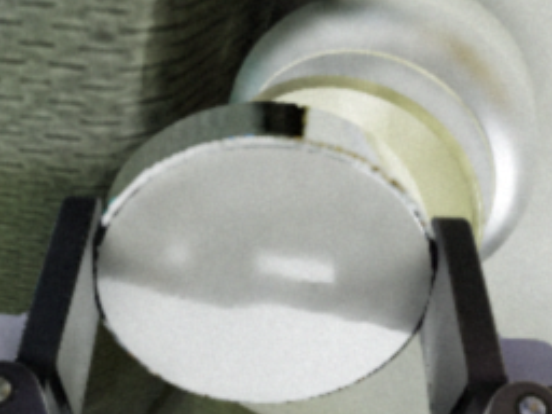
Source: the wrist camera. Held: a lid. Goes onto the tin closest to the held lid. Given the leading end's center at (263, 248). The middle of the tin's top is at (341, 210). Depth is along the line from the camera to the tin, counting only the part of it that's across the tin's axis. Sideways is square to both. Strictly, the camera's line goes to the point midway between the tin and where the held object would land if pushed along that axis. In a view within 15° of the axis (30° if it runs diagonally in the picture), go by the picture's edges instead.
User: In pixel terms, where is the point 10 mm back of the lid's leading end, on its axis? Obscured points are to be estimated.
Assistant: (264, 281)
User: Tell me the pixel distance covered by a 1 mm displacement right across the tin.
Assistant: 4.7
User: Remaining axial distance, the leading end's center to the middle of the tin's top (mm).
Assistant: 19.4 mm
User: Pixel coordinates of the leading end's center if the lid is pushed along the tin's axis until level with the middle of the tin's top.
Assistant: (299, 199)
